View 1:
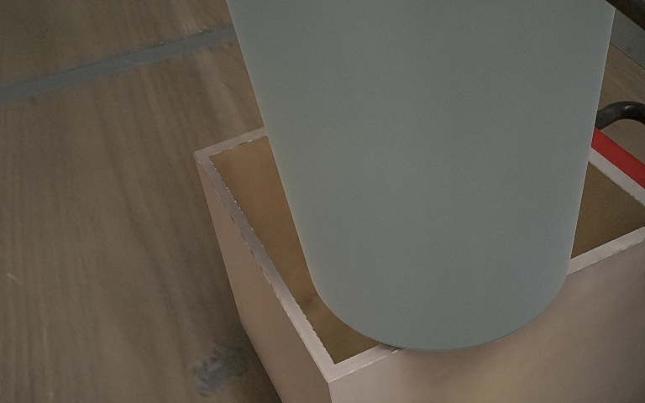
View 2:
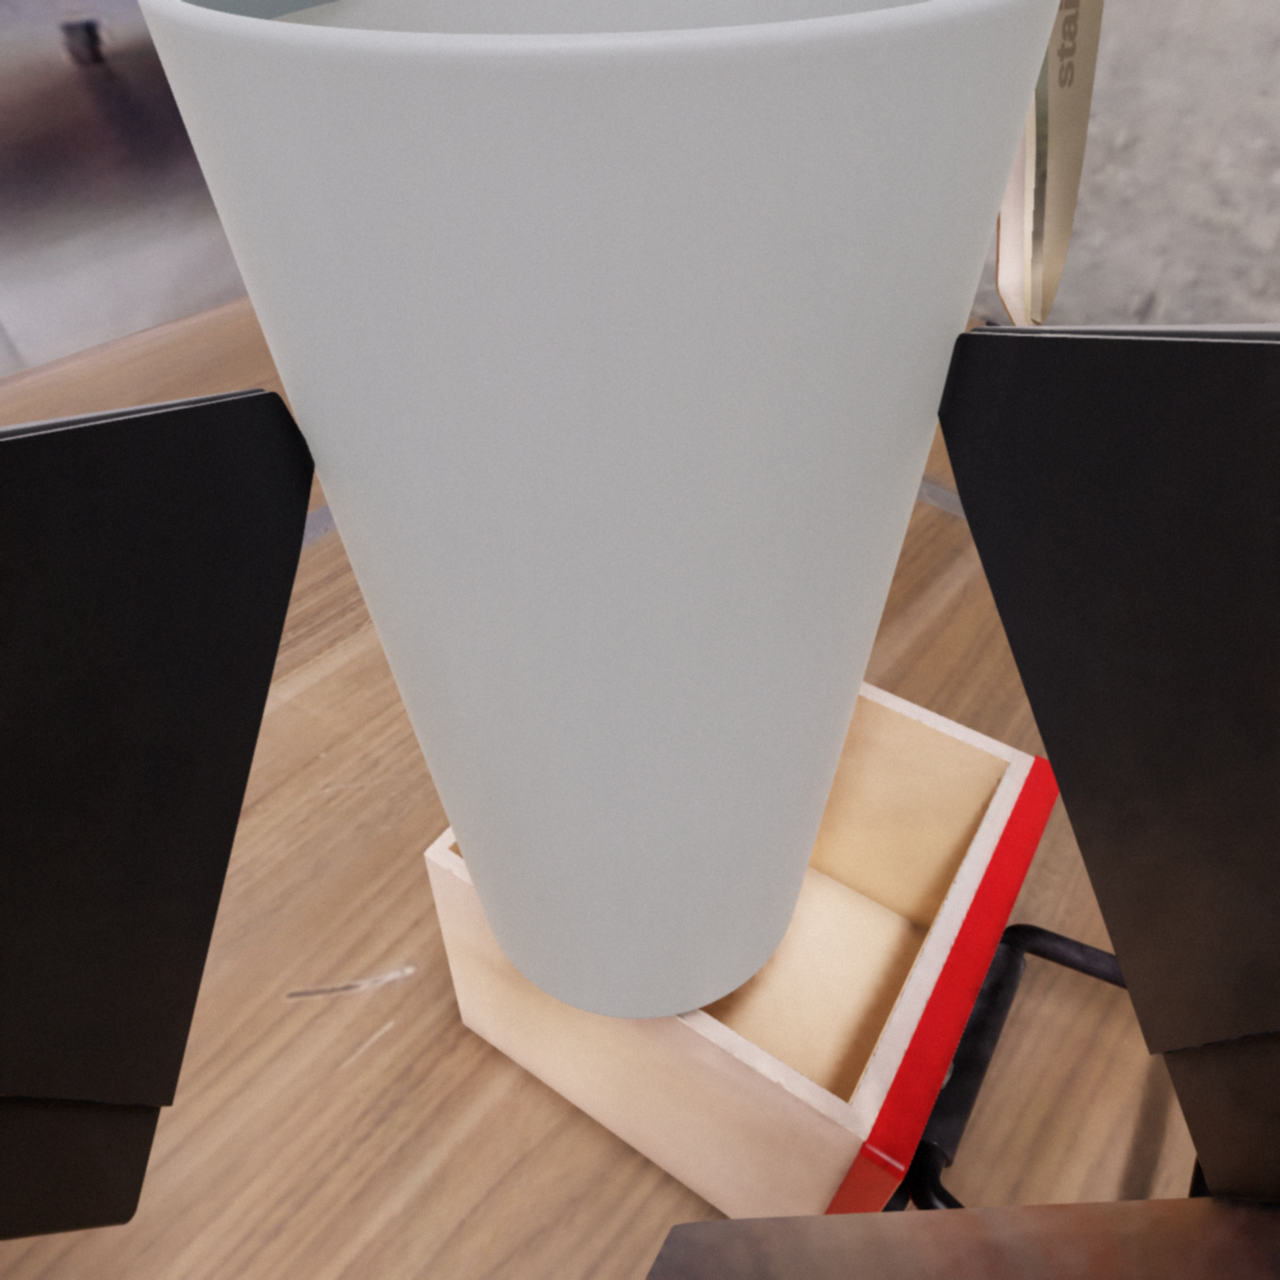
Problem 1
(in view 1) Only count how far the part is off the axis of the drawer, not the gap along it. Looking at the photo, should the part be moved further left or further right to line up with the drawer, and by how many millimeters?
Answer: Further left, 5.8 mm
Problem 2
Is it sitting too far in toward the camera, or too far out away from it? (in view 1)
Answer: Too far in toward the camera
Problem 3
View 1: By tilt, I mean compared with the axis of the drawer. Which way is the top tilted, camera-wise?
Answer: Toward the camera.
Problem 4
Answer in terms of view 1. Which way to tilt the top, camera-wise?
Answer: Away from the camera.
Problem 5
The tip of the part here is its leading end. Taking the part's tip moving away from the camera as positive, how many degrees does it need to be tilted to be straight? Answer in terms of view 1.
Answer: -3.2°
